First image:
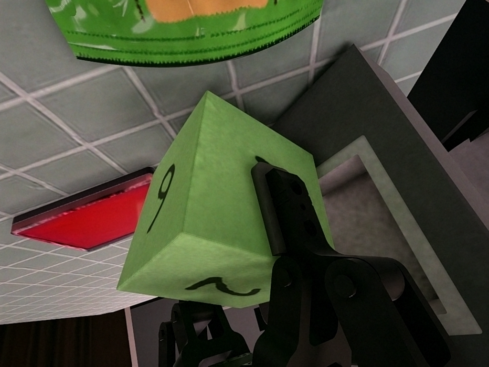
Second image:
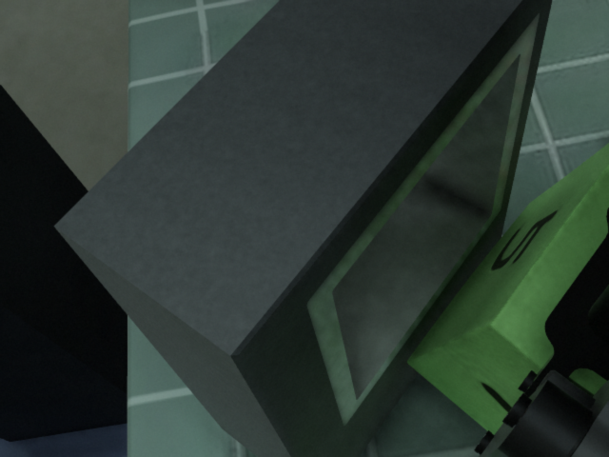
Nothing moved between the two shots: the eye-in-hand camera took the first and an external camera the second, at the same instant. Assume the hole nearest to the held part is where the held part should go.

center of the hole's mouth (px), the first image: [329, 247]
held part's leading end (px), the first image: [277, 232]
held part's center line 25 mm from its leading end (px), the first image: [243, 220]
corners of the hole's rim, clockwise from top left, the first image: [267, 212], [358, 153], [448, 314], [304, 328]
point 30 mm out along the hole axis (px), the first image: [293, 253]
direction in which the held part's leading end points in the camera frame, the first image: [0.81, 0.37, 0.46]
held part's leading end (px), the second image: [511, 247]
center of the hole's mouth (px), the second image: [430, 244]
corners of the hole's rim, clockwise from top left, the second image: [521, 51], [491, 215], [355, 401], [331, 290]
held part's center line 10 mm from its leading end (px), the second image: [540, 271]
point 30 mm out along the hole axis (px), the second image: [535, 304]
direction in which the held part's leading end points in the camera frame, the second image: [-0.76, -0.64, 0.10]
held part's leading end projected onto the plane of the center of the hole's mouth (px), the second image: [465, 222]
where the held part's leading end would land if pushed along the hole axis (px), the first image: [294, 230]
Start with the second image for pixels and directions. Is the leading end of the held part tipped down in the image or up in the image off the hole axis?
up
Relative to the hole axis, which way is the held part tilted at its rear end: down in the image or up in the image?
down
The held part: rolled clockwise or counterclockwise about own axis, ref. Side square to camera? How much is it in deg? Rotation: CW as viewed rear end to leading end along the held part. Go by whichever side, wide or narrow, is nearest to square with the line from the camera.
27 degrees clockwise
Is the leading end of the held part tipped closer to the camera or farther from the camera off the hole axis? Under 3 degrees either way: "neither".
closer
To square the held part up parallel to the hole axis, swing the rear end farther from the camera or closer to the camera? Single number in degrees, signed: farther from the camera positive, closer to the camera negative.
-16
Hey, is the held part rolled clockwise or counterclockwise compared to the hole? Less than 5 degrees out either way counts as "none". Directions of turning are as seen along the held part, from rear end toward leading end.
none
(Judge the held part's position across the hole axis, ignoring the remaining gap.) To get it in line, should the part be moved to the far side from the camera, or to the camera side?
To the camera side, 23.3 mm.
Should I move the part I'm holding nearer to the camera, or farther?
I should move it nearer.
